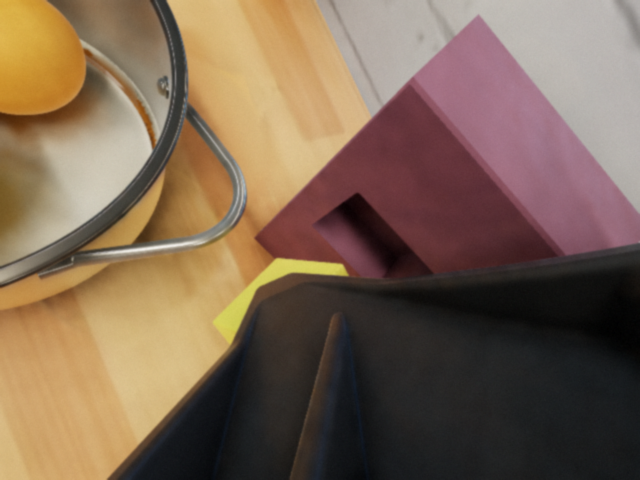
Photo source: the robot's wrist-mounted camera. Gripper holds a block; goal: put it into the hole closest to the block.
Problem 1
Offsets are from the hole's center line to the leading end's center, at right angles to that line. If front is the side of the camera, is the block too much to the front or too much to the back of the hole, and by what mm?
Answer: Too much to the back, 8 mm.
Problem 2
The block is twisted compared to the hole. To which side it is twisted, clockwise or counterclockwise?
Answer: Clockwise
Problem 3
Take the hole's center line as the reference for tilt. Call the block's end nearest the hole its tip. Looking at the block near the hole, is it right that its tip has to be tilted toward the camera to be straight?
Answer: Yes
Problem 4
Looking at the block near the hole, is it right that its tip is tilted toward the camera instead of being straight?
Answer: No
